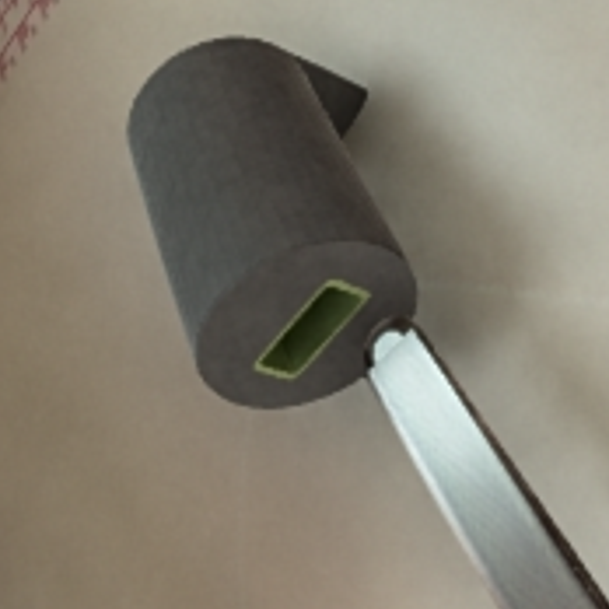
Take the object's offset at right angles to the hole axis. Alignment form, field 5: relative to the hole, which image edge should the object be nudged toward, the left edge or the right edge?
Left edge
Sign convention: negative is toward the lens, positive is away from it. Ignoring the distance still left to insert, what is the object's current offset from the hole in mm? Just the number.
3.3
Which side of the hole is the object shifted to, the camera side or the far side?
The far side, 3.3 mm.
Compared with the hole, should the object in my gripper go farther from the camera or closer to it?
It should go closer to the camera.
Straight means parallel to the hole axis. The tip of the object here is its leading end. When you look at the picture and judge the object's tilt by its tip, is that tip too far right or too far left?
The tip is too far left.
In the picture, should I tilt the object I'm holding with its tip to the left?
No
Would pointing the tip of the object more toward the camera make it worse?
Yes
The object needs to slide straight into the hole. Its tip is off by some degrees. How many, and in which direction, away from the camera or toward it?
8 degrees, toward the camera.
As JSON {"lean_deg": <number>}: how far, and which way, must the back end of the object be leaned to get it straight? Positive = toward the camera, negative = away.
{"lean_deg": 8}
